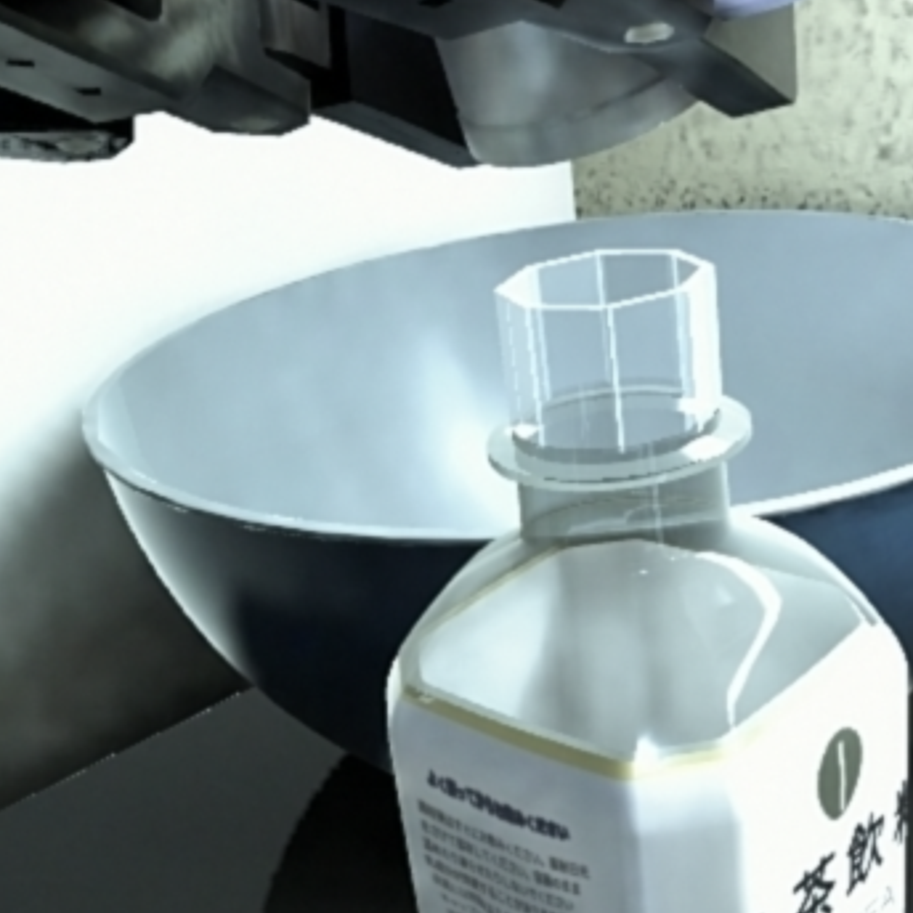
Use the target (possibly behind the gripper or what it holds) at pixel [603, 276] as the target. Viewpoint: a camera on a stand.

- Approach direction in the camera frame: [0.13, 0.91, 0.40]

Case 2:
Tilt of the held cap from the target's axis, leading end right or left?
Right

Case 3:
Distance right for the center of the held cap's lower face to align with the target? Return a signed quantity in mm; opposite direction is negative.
-0.9
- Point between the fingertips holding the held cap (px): (616, 56)
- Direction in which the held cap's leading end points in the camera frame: [0.36, 0.77, 0.53]
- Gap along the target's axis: 20.4 mm

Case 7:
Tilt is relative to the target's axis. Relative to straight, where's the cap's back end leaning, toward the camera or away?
It's leaning toward the camera.

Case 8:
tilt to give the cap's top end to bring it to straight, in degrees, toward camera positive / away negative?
-12°
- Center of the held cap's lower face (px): (597, 102)
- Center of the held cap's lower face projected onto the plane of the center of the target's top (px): (611, 272)

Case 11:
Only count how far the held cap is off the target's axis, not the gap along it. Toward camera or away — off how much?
1.9 mm away from the camera.

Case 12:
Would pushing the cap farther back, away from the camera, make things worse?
Yes
